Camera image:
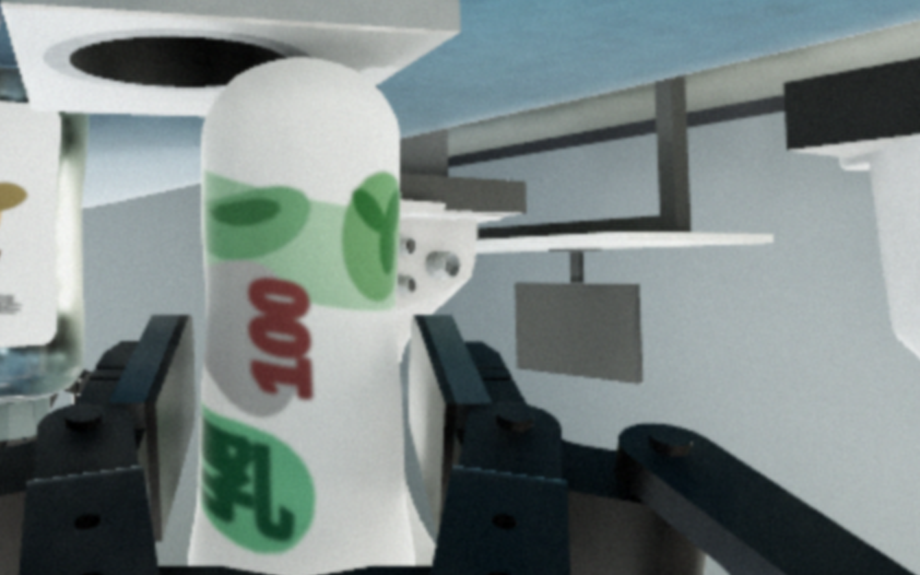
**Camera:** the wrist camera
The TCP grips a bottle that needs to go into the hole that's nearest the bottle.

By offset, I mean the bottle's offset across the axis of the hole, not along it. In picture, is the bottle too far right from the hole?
Yes

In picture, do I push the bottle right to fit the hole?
No

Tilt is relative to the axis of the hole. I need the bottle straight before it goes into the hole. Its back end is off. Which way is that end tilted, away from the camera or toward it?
Toward the camera.

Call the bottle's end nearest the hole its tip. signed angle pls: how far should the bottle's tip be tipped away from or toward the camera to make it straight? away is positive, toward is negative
-13°
